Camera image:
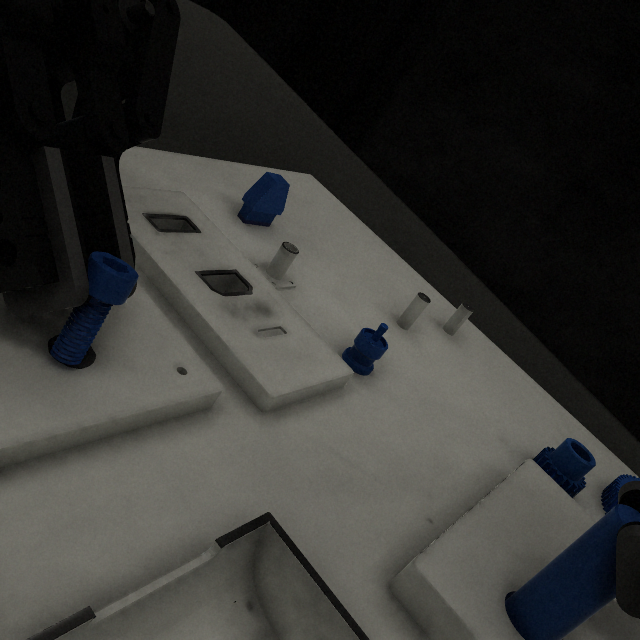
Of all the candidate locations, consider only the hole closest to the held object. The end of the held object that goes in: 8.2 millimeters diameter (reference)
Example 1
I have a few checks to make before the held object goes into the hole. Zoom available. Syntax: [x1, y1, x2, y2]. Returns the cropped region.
[0, 250, 180, 430]
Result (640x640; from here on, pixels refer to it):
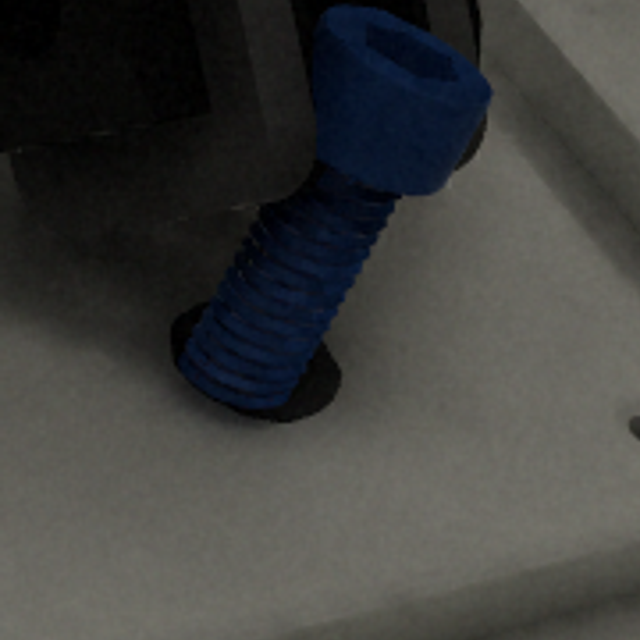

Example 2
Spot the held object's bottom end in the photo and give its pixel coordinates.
(233, 378)

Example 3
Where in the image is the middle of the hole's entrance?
(256, 359)

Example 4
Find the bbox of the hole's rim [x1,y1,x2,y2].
[196, 318, 314, 400]

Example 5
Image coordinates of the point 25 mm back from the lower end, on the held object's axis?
(391, 94)

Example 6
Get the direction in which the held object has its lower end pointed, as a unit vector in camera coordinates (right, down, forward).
[-0.54, 0.81, 0.23]

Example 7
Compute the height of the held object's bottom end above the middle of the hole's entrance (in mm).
1.2 mm

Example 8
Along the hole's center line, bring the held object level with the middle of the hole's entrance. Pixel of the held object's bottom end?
(227, 390)

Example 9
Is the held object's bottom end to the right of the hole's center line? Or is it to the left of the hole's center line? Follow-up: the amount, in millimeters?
left, 0.9 mm

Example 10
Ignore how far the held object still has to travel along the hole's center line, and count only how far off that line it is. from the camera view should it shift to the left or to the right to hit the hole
to the right

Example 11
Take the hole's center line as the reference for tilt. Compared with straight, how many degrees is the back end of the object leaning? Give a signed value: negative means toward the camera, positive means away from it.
+13°

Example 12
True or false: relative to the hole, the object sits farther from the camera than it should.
False

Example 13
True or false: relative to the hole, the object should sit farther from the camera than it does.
True

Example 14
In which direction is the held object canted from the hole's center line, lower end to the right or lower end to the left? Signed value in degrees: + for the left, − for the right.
+3

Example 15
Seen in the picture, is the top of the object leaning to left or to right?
right

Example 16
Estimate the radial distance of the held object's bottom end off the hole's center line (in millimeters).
4.6 mm
